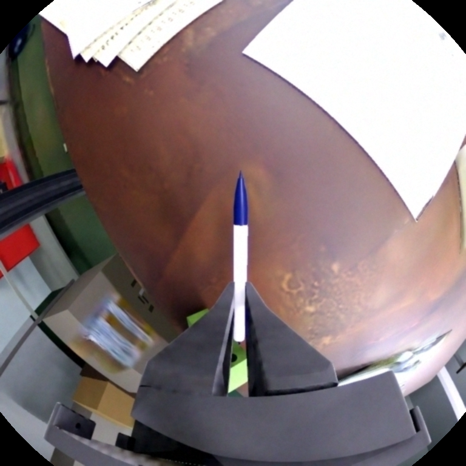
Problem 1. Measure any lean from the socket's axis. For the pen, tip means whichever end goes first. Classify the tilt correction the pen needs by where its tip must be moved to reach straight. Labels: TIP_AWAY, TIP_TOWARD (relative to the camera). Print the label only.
TIP_AWAY

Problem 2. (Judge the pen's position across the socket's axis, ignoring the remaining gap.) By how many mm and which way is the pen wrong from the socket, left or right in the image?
5.3 mm right
